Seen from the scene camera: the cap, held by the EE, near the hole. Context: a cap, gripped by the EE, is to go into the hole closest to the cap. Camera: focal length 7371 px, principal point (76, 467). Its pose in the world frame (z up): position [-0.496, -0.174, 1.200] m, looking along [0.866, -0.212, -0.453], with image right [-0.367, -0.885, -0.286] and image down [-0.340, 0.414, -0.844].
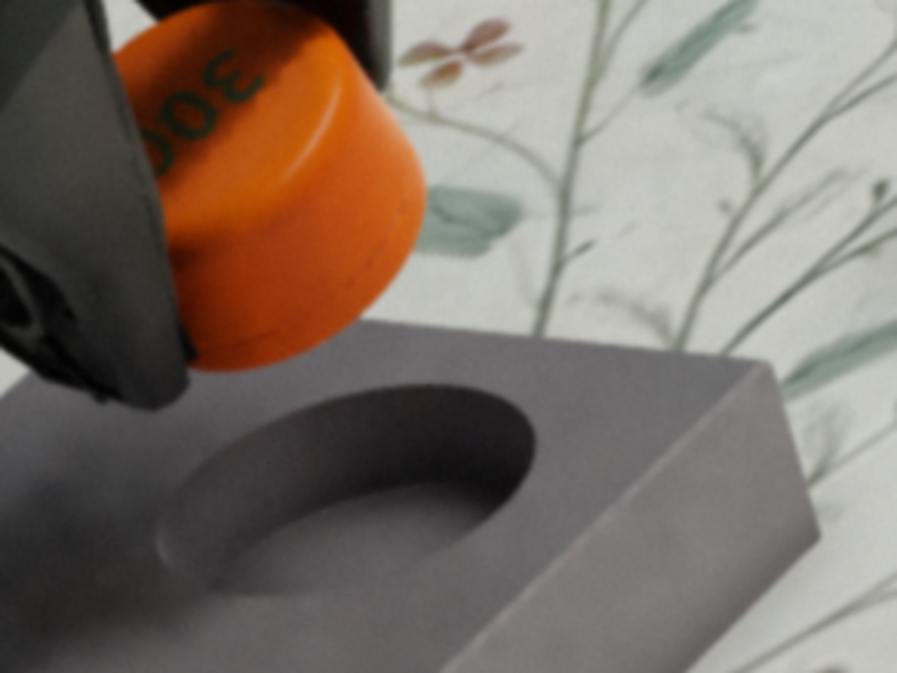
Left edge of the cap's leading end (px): (124, 312)

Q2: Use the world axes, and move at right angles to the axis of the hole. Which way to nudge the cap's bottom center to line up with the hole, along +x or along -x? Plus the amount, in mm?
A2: +x, 2 mm
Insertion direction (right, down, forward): [0.29, 0.84, 0.45]
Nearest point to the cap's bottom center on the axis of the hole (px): (263, 232)

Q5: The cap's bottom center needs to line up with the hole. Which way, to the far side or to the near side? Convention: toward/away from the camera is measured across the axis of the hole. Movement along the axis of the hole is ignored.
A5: Far side
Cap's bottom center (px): (273, 239)
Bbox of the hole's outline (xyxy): [156, 384, 534, 596]
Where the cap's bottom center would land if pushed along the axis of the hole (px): (355, 496)

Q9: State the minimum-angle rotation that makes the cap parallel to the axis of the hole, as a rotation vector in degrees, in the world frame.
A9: [16, 14, 0]
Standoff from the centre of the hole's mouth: 27 mm

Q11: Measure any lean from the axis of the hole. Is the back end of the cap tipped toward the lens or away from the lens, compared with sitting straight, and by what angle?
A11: Toward the lens, 18°

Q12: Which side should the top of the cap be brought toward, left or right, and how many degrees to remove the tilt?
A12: Right, 12°
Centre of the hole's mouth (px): (345, 488)
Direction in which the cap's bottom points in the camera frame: [0.43, 0.59, 0.69]
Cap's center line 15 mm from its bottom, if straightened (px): (226, 94)
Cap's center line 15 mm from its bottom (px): (204, 135)

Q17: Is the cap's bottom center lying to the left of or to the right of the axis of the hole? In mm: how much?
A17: Right, 1 mm

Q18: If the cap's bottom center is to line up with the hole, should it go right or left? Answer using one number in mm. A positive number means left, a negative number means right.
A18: 1
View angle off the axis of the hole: 62°
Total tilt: 21°
